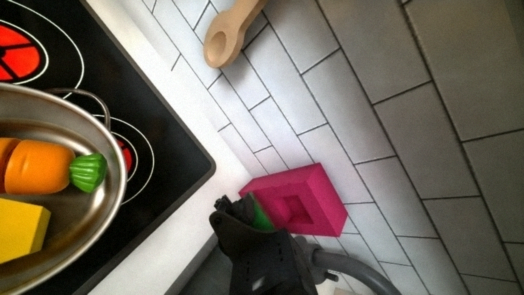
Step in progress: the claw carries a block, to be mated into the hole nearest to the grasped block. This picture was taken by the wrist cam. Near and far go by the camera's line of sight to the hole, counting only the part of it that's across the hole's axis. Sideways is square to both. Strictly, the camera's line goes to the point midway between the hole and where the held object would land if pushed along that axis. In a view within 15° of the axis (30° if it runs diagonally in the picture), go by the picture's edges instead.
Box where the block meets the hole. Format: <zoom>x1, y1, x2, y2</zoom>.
<zoom>220, 100, 360, 240</zoom>
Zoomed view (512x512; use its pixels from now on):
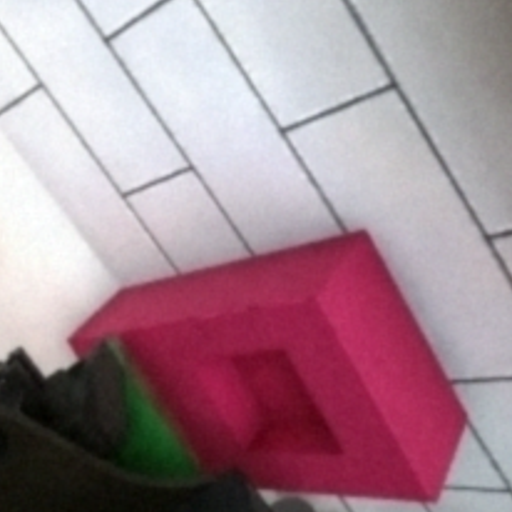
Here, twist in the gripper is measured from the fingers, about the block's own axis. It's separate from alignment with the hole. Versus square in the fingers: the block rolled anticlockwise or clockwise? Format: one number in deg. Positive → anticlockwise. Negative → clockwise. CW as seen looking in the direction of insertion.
0
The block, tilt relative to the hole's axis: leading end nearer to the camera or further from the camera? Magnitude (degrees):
nearer, 35°
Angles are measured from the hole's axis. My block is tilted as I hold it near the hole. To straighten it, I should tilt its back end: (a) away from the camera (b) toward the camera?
b
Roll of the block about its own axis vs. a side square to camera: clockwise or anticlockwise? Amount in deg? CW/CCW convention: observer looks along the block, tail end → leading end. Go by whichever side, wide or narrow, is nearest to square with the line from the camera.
clockwise, 25°
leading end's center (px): (157, 401)
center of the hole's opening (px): (262, 404)
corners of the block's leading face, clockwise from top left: (113, 333), (178, 419), (209, 481), (132, 380)
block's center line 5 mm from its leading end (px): (144, 412)
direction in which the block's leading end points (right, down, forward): [0.80, -0.59, 0.10]
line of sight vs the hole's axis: 54°
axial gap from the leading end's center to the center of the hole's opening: 23 mm
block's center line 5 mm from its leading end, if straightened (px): (147, 413)
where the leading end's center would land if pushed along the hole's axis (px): (198, 352)
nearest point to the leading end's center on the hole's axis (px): (225, 459)
